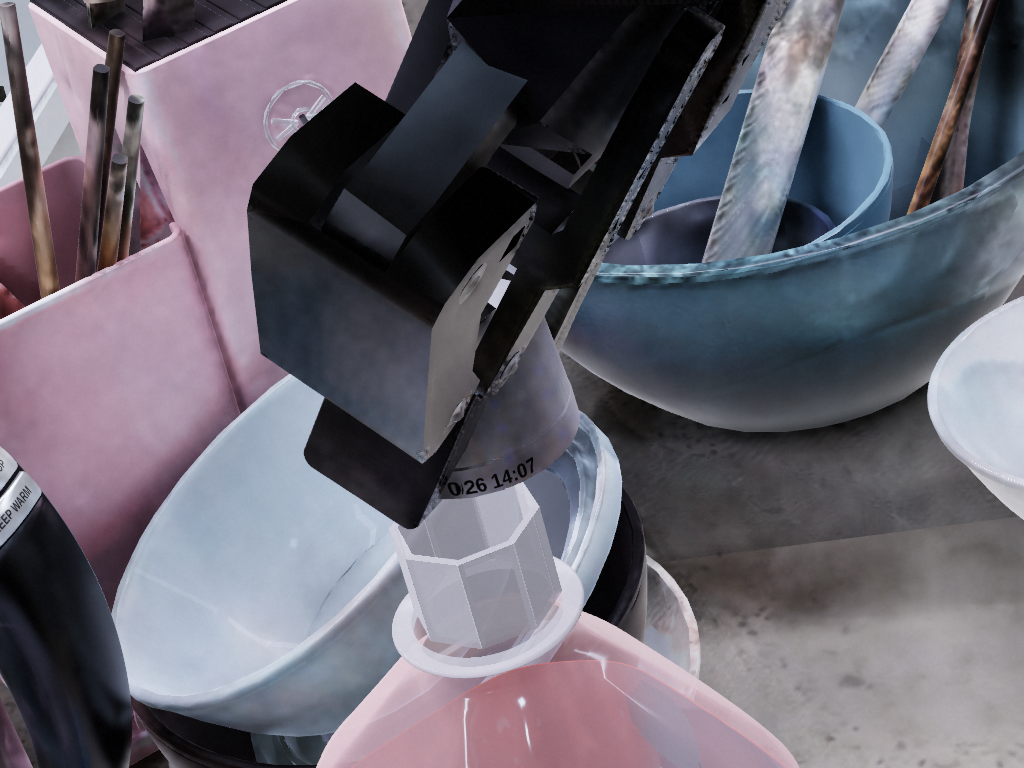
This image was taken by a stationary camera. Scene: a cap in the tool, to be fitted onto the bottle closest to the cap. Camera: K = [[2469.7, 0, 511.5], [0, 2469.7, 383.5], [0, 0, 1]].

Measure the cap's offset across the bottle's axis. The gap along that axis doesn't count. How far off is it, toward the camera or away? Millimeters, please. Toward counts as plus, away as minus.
+12.7 mm
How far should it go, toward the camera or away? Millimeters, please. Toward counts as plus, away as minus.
-12.7 mm
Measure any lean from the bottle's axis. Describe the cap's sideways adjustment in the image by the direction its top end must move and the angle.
Right, 2°
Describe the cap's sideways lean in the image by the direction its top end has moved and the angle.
Left, 2°
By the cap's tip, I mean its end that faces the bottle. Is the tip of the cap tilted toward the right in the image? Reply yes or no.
yes
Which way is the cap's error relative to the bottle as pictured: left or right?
Right
